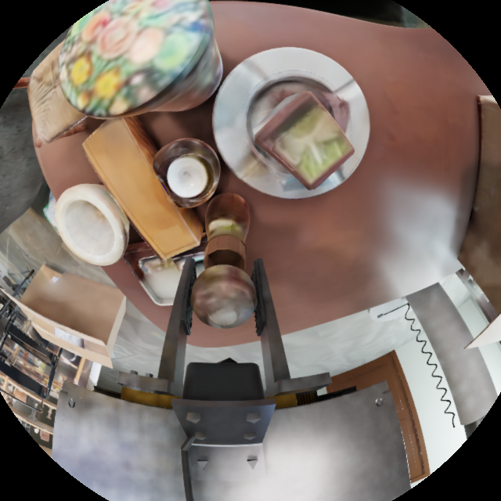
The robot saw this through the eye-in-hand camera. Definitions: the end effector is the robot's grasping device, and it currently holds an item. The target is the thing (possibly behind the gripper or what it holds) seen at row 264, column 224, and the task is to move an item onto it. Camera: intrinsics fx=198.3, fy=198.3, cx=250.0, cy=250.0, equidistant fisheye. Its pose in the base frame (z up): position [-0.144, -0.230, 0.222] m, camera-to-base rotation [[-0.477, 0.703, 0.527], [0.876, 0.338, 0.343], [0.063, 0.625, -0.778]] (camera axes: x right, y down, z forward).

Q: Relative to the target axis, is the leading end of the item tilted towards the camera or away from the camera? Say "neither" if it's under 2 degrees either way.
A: away
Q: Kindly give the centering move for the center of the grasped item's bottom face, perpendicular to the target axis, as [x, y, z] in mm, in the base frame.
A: [7.3, 2.9, 0.0]
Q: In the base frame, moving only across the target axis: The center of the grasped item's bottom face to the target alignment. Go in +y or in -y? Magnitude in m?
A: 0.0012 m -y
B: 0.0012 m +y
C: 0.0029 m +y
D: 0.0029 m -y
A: C
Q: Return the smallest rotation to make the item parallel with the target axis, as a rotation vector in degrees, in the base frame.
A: [-3, 11, 0]
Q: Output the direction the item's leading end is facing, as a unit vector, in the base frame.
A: [0.19, 0.05, -0.98]
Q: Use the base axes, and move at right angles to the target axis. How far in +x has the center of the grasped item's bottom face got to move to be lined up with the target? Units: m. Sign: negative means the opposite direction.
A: 0.0073
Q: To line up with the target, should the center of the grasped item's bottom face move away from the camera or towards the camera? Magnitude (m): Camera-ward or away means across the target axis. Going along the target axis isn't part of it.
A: away, 0.0078 m
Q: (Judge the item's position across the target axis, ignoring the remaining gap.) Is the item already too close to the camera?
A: Yes
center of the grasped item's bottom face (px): [223, 289]
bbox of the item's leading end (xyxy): [194, 264, 253, 310]
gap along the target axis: 0.0335 m
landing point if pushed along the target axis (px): [225, 257]
